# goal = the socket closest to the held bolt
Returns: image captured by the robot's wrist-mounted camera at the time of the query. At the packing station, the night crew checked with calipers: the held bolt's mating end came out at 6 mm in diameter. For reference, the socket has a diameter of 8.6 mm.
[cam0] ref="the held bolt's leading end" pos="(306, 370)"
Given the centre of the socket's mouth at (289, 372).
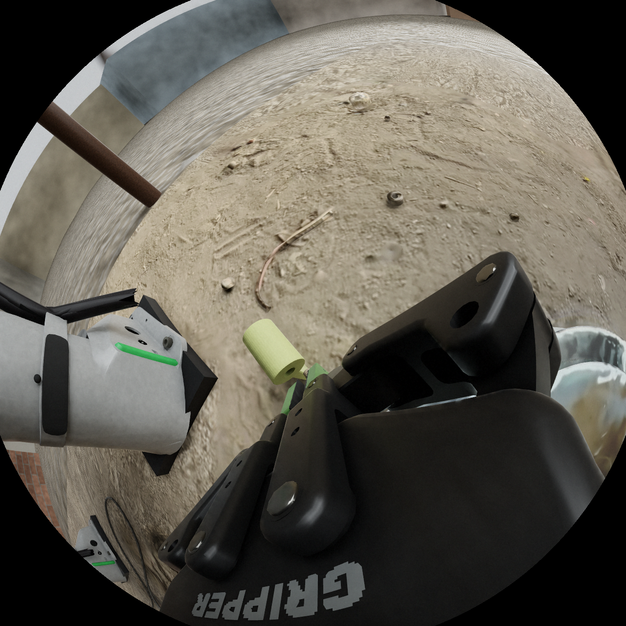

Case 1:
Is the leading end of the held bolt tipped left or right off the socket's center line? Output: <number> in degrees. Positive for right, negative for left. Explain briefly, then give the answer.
Leading end at (306, 370)
10 mm back along its center line: (316, 383)
If it were straight, that would be at (317, 383)
The difference has a component of 1.2 px left
At about 1.73 px/mm, that's 1.2 / 1.73 = 0.7 mm
Its back end leans asin(0.7 / 10) = 4° that way, so its leading end points right
So: 4
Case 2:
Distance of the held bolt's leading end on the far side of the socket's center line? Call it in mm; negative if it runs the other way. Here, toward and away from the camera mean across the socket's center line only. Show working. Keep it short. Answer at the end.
Leading end at (306, 370), socket at (289, 372)
Gap along the axis ≈ 7.4 mm
Pushed straight in, it lands at (299, 362)
Its miss has a component of 1.7 px closer to the camera
Scale that way ≈ 0.55 px/mm
Offset = 1.7 / 0.55 = 3.1 mm
So: -3.1
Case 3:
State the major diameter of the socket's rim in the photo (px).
14 px
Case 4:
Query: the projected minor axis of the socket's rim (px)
5 px
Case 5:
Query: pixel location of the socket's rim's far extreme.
(291, 373)
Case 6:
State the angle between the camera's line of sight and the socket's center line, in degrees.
71°
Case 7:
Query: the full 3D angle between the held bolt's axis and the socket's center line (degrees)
12°
